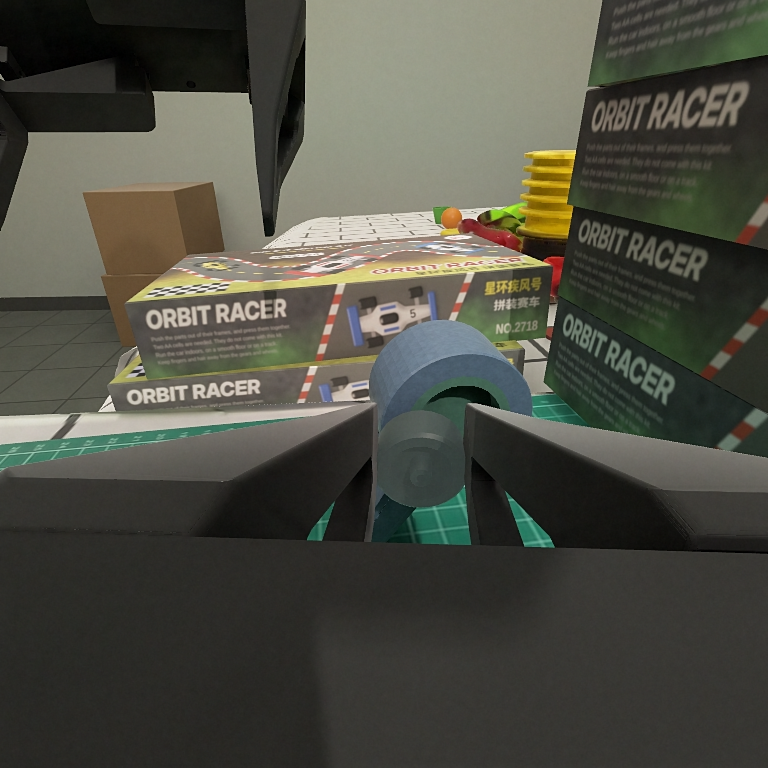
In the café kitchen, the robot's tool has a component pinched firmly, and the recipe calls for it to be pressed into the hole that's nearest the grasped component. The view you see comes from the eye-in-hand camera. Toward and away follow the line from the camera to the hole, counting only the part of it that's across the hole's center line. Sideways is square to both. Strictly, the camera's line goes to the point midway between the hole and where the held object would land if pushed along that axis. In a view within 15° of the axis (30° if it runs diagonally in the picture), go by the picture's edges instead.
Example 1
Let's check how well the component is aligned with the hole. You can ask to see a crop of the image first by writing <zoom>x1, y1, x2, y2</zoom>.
<zoom>210, 240, 560, 590</zoom>
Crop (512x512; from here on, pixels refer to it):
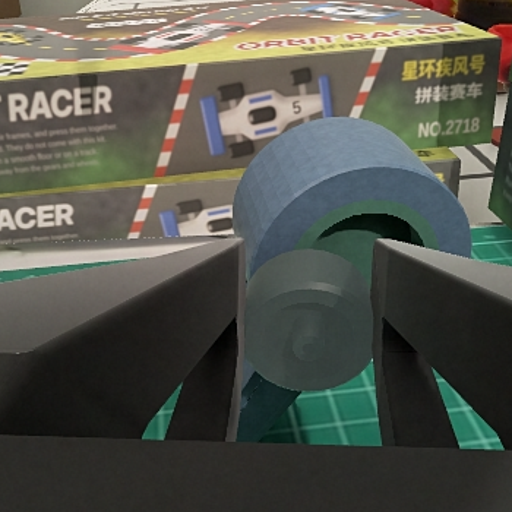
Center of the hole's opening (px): [363, 270]
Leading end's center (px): [307, 301]
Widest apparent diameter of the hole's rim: 131 px
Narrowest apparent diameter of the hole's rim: 104 px
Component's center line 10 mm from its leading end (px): [308, 338]
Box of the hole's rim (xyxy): [300, 213, 425, 323]
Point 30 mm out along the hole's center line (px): [427, 382]
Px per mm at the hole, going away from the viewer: 4.4
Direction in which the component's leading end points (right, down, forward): [0.06, -0.45, 0.89]
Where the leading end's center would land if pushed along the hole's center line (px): [296, 272]
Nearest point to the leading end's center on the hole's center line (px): [379, 298]
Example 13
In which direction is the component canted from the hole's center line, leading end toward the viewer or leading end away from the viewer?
Away
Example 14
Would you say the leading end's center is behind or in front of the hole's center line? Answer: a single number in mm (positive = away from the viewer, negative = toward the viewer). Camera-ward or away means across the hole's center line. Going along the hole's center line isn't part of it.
-6.1
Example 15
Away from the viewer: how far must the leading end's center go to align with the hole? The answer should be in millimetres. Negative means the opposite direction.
+6.1
